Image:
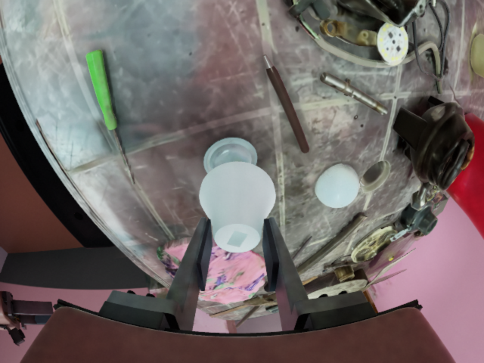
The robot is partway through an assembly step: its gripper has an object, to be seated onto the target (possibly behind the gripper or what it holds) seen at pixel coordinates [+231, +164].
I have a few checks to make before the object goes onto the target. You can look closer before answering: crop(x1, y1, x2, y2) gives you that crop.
crop(160, 120, 310, 270)
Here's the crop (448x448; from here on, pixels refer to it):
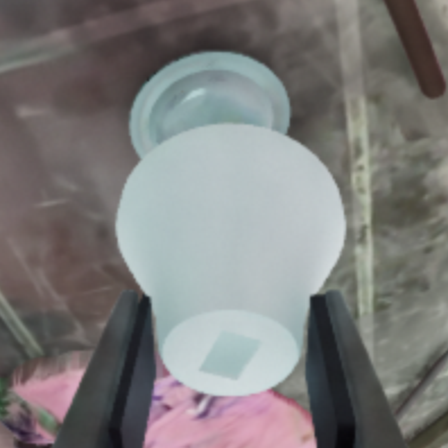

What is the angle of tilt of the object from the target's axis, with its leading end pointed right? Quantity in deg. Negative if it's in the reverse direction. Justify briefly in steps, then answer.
Leading end at (230, 217)
30 mm back along its center line: (230, 298)
If it were straight, that would be at (252, 306)
The difference has a component of 19.4 px left
At about 4.4 px/mm, that's 19.4 / 4.4 = 4.4 mm
Its tail end leans asin(4.4 / 30) = 8° that way, so its leading end points right
Final answer: 8

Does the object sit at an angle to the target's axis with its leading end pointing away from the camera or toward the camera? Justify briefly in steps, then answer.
Leading end at (230, 217)
30 mm back along its center line: (230, 298)
If it were straight, that would be at (252, 306)
The difference has a component of 10.3 px toward the camera
At about 2.7 px/mm, that's 10.3 / 2.7 = 3.8 mm
Its tail end leans asin(3.8 / 30) = 7° that way, so its leading end points away from the camera
Final answer: away

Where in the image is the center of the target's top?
(213, 133)

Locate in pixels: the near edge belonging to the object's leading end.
(209, 122)

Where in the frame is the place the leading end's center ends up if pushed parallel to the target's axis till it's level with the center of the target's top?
(211, 136)

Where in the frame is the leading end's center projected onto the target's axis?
(233, 215)

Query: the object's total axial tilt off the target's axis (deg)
11 degrees
